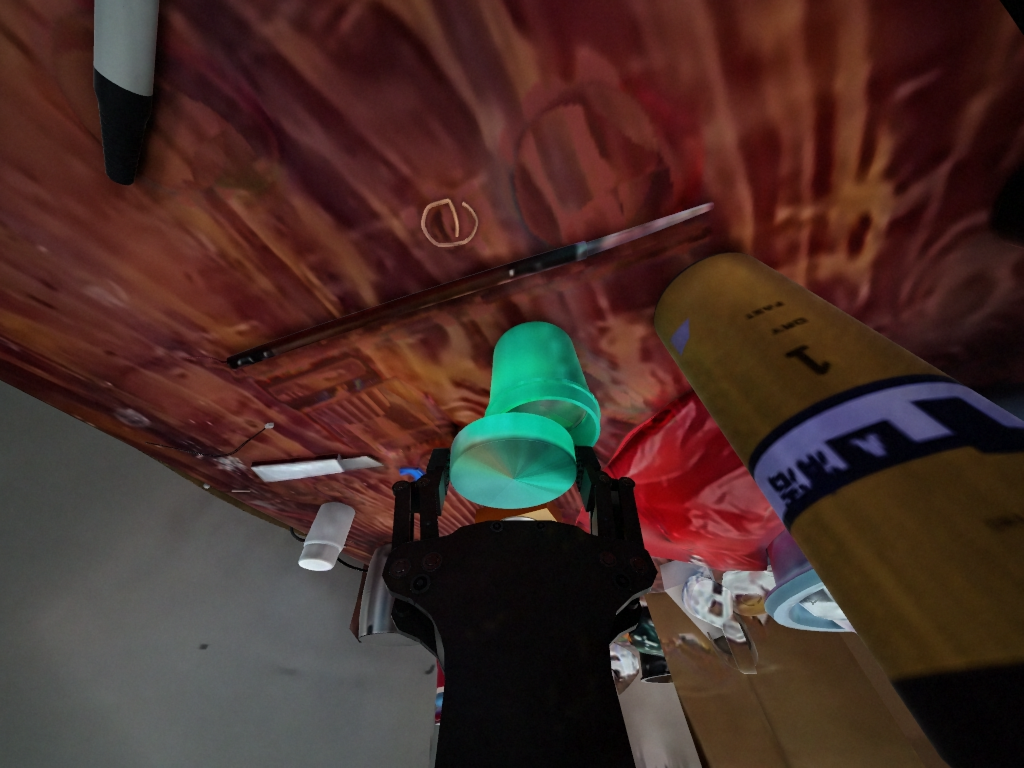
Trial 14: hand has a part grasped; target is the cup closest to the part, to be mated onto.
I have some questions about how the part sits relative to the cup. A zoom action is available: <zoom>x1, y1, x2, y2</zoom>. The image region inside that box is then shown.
<zoom>350, 340, 610, 600</zoom>
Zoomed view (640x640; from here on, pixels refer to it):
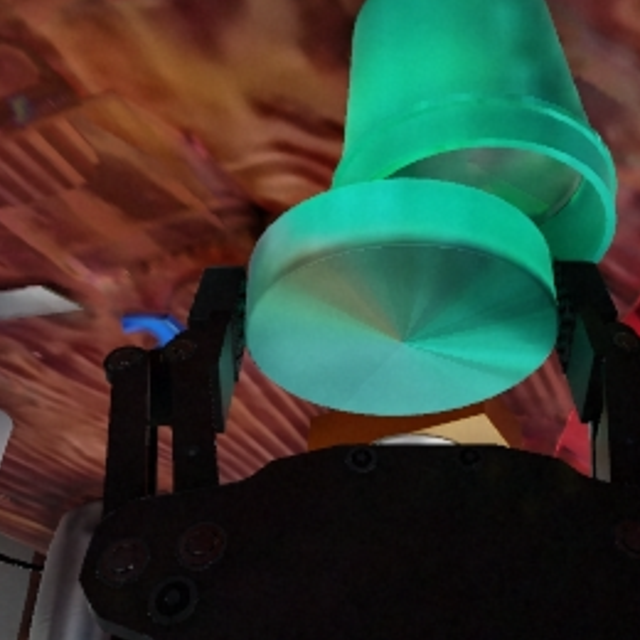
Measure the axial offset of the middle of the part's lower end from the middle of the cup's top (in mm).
3.5
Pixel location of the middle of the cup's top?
(477, 237)
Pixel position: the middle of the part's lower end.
(400, 280)
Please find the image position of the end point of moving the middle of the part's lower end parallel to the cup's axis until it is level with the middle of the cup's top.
(399, 267)
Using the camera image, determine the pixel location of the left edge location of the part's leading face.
(251, 291)
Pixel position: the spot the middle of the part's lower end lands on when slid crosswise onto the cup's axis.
(479, 250)
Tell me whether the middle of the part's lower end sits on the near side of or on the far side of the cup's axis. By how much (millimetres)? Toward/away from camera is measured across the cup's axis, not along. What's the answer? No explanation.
8.4 mm to the far side
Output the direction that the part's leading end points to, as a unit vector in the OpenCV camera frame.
[-0.03, -0.67, 0.74]
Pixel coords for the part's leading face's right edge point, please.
(550, 268)
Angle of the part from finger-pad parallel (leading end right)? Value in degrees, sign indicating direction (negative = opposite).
0
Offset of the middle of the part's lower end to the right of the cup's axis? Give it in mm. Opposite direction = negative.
-17.4
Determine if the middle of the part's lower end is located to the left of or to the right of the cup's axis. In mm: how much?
17.4 mm left
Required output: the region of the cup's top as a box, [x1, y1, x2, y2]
[340, 138, 617, 315]
